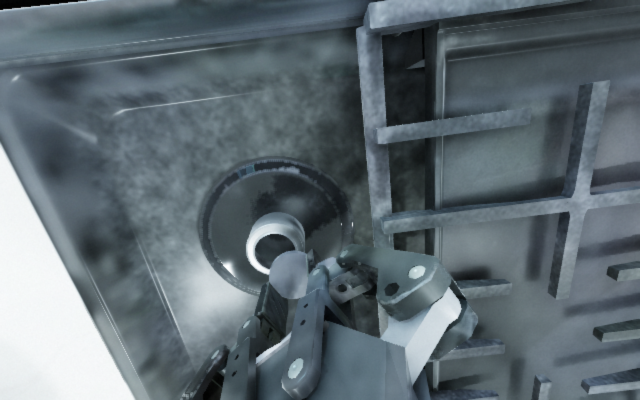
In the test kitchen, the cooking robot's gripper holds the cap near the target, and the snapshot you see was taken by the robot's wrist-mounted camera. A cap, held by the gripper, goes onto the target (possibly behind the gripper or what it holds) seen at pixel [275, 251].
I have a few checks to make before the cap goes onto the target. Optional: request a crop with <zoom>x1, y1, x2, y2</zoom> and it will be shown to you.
<zoom>210, 200, 340, 330</zoom>
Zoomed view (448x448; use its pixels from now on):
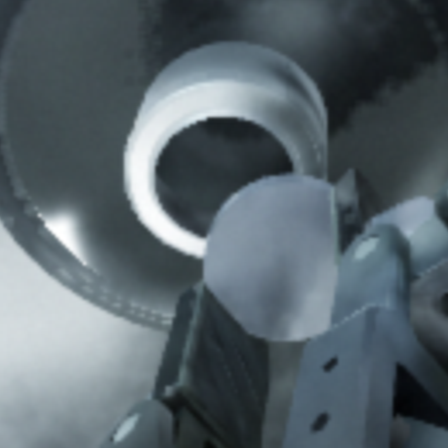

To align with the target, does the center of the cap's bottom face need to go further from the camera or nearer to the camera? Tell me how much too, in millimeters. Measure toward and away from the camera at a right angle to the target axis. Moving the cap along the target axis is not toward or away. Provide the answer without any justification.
Nearer, 9 mm

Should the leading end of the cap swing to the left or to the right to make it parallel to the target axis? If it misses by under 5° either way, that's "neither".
neither

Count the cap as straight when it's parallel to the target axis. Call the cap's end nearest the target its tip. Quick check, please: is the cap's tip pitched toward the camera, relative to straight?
No

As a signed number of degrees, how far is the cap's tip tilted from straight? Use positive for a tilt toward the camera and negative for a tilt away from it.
-7°

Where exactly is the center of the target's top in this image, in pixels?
(224, 178)

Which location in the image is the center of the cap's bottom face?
(289, 251)

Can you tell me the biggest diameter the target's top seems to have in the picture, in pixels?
150 px

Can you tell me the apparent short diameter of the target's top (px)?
133 px

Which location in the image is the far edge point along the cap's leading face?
(279, 327)

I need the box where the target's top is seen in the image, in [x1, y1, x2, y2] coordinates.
[149, 111, 298, 244]

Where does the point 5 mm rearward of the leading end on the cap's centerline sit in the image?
(288, 262)

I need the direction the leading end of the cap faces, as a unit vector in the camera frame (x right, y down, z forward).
[-0.10, -0.15, 0.98]

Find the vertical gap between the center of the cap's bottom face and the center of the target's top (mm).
12 mm

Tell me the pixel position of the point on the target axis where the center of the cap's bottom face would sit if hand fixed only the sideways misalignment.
(219, 206)

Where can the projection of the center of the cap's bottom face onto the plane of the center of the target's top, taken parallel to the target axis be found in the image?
(290, 221)
